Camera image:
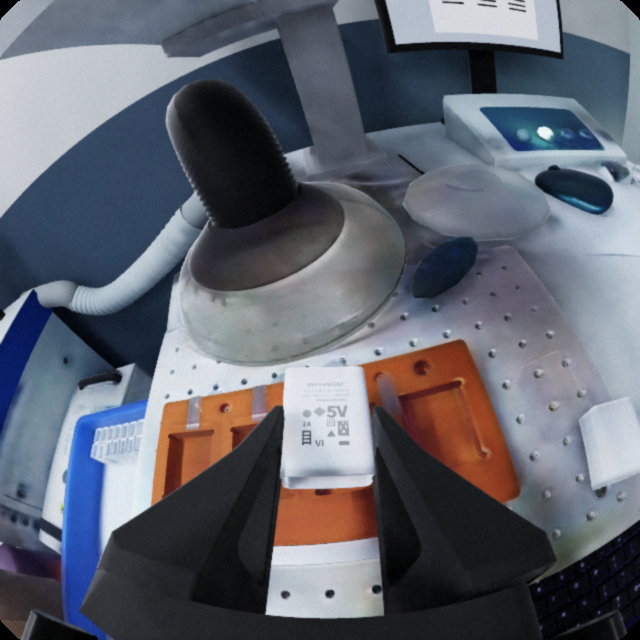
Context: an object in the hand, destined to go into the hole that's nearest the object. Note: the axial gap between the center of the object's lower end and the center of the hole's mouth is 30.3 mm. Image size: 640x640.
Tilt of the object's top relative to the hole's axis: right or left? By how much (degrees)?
Right, 15 deg

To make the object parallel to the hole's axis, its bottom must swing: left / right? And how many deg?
Right, 15 deg

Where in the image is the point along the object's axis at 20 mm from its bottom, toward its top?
(326, 419)

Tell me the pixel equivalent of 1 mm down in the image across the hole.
1.8

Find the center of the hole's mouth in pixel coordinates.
(346, 448)

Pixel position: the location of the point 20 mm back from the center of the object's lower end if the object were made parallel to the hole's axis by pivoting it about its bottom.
(313, 421)

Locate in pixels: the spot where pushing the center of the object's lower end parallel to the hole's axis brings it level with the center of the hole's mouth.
(339, 454)

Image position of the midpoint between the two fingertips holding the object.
(328, 419)

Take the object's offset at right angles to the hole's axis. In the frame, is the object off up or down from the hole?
down

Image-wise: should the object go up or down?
Up

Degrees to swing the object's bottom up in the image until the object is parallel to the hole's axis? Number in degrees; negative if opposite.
2

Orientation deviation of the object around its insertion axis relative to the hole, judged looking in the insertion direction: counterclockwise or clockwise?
clockwise

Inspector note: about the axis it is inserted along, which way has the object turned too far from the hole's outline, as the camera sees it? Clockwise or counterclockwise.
clockwise

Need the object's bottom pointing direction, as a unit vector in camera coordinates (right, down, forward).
[0.00, 0.68, 0.74]

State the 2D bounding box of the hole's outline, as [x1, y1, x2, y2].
[308, 401, 391, 496]

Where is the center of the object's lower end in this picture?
(325, 437)
